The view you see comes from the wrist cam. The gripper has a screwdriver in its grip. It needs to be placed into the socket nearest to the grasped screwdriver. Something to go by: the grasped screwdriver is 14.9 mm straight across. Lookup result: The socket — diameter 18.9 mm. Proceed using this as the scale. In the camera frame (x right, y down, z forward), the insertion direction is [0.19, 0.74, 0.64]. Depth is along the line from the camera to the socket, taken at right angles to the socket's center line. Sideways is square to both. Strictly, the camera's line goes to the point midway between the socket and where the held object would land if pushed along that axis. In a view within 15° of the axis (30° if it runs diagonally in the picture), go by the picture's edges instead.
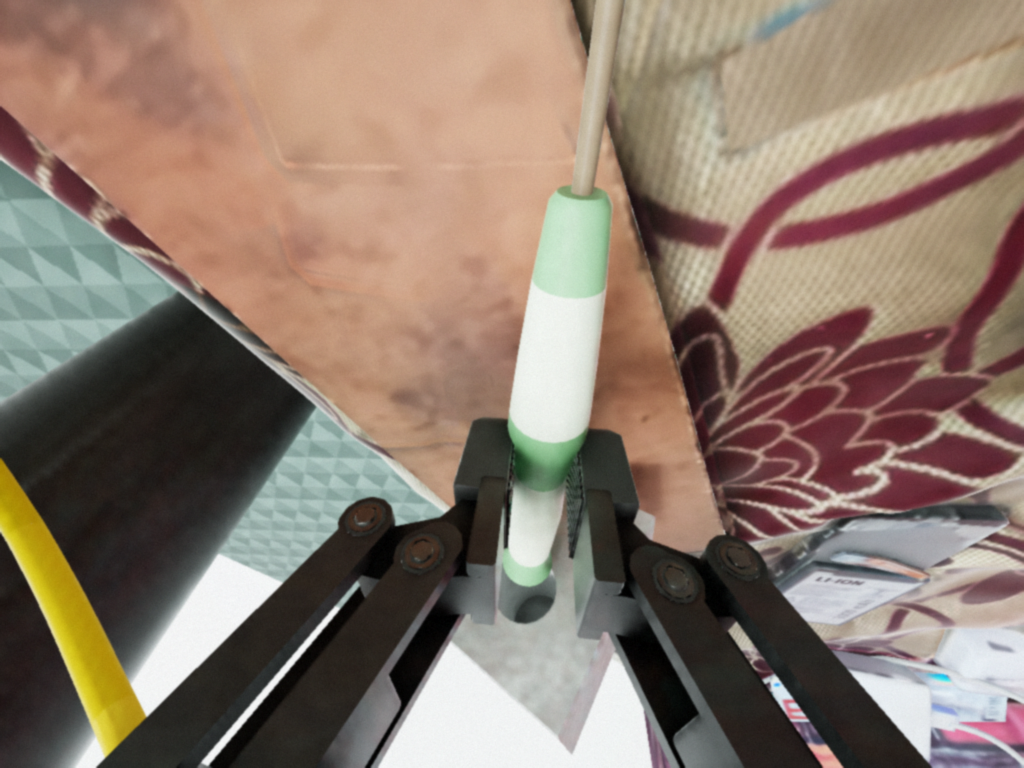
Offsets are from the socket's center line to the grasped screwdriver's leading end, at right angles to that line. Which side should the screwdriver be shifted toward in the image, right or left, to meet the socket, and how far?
Left, 3.4 mm
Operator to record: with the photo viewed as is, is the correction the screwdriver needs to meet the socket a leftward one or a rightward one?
Leftward
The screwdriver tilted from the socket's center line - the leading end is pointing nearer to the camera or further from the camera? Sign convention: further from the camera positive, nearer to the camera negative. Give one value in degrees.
7
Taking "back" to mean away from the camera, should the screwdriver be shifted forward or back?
forward
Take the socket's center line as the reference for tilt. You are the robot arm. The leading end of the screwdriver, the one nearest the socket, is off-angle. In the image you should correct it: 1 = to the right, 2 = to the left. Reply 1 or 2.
1
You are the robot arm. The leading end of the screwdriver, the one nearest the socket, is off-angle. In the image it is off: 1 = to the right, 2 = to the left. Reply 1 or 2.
2
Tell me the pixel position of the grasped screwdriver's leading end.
[526, 561]
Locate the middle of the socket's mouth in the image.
[524, 587]
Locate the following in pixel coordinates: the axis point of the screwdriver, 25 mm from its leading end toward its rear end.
[532, 523]
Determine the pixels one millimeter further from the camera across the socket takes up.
3.5
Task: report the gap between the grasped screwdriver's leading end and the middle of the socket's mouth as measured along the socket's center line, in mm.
2.9
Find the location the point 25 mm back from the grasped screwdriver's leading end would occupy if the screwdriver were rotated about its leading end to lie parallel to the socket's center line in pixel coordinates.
[511, 520]
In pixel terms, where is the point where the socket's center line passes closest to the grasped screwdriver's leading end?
[523, 583]
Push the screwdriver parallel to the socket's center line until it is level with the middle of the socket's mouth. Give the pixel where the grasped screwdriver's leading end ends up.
[528, 565]
